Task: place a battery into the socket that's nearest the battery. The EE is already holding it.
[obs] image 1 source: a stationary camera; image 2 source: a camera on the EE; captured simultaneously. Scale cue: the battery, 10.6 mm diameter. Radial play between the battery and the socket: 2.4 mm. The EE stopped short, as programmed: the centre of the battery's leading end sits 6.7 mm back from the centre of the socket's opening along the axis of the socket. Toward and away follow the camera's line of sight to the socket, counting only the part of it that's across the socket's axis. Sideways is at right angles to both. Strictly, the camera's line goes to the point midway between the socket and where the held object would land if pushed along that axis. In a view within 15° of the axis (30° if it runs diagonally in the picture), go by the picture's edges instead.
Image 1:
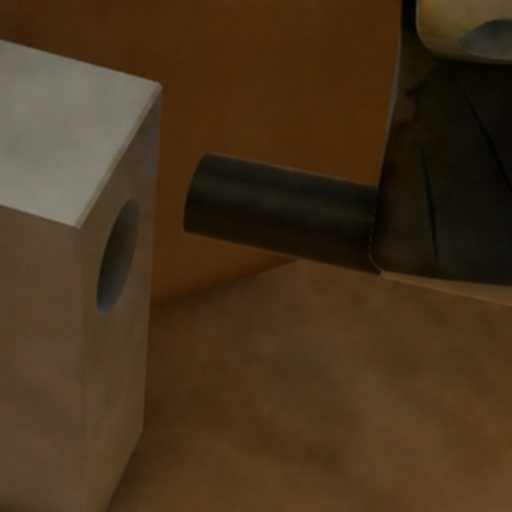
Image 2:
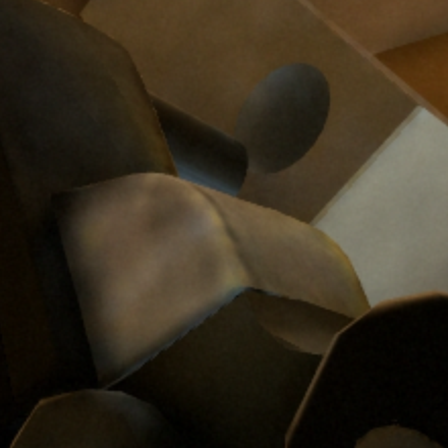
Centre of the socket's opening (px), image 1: (118, 258)
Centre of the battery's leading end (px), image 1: (193, 192)
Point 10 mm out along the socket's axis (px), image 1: (191, 280)
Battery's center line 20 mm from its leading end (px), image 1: (346, 226)
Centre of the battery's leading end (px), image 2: (216, 177)
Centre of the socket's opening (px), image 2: (279, 117)
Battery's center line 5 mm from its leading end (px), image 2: (188, 163)
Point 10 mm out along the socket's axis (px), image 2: (227, 84)
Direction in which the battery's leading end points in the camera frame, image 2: [0.71, 0.34, 0.62]
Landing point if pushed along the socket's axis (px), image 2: (251, 197)
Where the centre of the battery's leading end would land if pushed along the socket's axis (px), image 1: (144, 178)

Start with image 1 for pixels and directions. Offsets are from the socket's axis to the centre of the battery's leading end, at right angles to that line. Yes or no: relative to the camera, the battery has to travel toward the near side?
Yes

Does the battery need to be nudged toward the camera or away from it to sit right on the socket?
Toward it

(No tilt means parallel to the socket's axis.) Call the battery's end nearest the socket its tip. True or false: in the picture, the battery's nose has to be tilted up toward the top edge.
True

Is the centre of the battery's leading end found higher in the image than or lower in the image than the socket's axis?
Higher

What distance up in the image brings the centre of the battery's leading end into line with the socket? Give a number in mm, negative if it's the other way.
-10.4

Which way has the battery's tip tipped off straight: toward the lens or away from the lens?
Away from the lens, by 3°.

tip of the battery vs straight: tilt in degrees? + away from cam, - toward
+3°

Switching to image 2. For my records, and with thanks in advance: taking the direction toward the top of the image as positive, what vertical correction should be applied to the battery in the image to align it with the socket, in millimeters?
+10.3 mm

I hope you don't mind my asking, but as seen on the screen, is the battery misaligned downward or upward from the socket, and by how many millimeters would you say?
Downward, 10.3 mm
